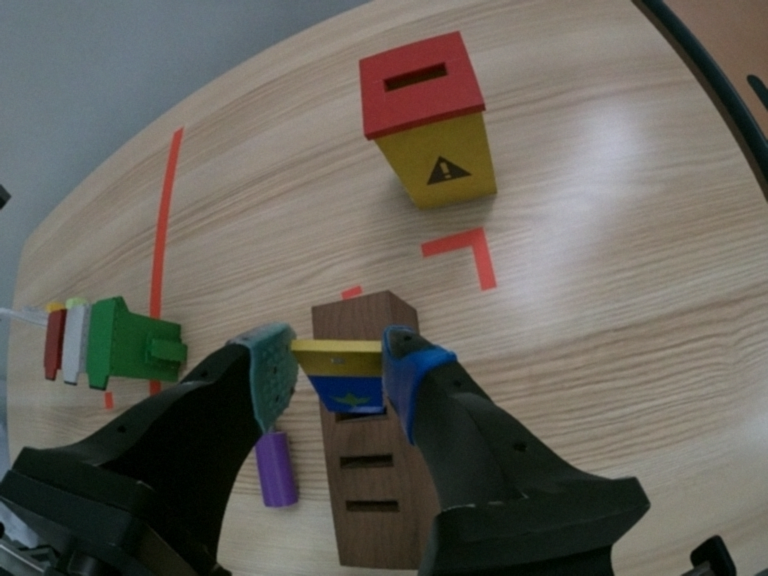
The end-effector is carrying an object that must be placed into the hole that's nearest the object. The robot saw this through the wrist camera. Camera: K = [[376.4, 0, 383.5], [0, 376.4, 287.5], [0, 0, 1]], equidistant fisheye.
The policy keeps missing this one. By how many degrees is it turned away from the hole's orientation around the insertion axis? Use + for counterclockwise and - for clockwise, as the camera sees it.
-4°
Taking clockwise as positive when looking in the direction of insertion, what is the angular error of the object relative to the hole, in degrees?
4°
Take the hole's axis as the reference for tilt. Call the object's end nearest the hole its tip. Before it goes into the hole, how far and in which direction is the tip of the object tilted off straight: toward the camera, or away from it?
22° away from the camera
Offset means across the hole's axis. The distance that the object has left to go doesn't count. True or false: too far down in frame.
False
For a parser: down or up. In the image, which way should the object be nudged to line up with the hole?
down
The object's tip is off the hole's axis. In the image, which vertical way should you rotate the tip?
Up
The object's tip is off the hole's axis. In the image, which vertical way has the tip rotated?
Down
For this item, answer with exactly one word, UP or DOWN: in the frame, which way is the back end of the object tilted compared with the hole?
UP
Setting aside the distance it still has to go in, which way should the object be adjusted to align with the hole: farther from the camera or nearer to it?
Farther
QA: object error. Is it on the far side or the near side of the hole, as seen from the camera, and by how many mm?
Near side, 4.3 mm
